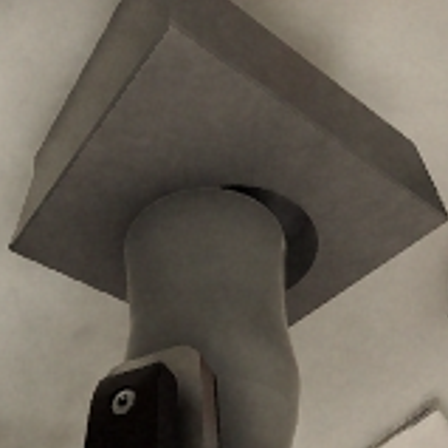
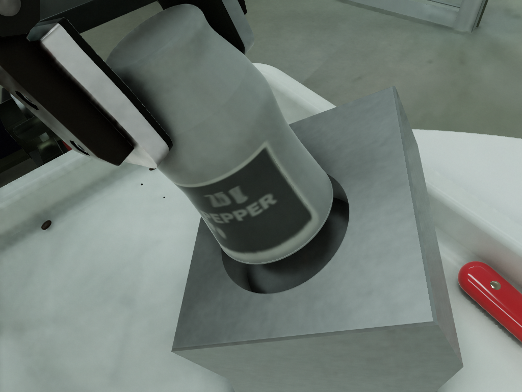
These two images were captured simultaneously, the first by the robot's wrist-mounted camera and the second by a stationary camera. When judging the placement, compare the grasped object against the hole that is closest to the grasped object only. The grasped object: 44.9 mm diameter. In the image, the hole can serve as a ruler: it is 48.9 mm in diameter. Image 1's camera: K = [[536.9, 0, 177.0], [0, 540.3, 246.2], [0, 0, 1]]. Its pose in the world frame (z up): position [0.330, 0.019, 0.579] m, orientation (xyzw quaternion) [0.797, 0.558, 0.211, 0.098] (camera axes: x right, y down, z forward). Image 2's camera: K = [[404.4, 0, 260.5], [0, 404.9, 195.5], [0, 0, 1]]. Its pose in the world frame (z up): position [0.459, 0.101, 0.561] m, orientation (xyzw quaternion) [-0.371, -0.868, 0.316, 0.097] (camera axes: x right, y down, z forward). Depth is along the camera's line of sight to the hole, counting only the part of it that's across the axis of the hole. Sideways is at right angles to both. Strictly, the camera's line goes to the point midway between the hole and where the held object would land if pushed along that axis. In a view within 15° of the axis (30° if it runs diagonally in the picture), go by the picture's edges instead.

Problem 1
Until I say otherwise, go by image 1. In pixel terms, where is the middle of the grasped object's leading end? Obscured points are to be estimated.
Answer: (204, 253)
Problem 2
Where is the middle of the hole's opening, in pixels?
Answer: (230, 252)
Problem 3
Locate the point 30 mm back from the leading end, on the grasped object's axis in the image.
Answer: (207, 339)
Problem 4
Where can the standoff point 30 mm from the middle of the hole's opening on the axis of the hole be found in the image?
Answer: (235, 341)
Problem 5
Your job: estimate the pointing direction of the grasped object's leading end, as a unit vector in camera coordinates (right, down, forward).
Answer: [0.01, -0.66, 0.75]
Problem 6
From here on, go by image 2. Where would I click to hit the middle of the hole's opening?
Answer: (280, 226)
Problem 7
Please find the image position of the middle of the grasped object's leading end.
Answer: (271, 207)
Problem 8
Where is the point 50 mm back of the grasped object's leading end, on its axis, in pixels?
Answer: (193, 99)
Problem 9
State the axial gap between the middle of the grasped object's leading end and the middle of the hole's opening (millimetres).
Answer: 2 mm
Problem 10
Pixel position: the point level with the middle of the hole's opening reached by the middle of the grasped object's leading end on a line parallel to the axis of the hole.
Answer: (274, 211)
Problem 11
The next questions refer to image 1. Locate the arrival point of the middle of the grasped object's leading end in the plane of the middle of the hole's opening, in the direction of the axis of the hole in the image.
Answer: (204, 247)
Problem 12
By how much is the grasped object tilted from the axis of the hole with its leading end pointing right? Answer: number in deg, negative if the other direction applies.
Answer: -1
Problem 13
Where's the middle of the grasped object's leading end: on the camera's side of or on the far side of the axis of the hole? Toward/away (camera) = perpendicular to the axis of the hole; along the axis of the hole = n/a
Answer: camera's side
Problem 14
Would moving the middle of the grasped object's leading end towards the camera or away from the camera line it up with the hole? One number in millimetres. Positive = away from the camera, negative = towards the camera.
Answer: 2
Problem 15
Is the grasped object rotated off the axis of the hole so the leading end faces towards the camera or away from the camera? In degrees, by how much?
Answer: away, 4°
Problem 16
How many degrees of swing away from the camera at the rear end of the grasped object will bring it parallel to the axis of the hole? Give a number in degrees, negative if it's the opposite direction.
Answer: 4
